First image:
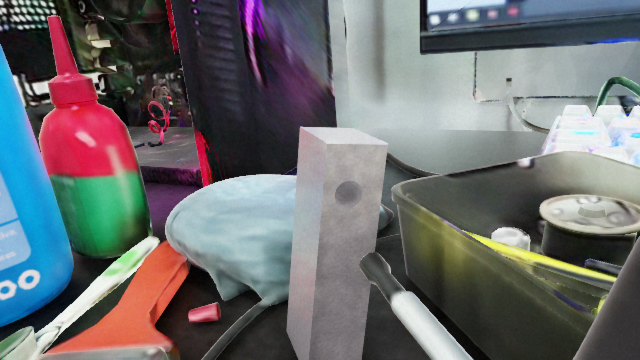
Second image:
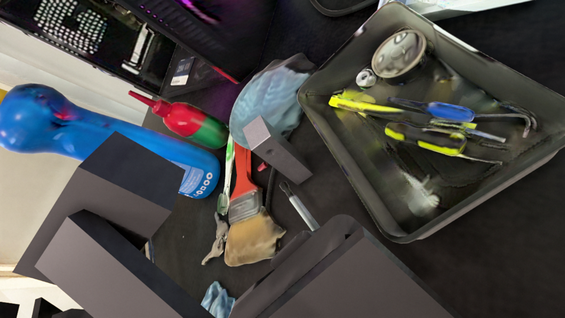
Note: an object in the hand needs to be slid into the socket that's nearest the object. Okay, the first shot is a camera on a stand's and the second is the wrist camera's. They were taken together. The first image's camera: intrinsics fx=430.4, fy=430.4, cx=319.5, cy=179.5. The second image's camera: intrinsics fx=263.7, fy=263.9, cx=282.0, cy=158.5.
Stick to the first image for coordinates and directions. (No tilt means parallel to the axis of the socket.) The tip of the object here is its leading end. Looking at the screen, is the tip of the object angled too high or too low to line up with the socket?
Too high

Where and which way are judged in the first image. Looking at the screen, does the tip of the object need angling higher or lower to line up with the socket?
Lower

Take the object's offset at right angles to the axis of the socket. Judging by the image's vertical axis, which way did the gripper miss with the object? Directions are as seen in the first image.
Down

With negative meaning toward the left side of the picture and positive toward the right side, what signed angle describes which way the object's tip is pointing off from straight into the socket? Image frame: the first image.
-7°

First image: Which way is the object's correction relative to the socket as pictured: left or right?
Right

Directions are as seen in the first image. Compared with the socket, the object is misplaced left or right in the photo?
Left

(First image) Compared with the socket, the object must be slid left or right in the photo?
Right
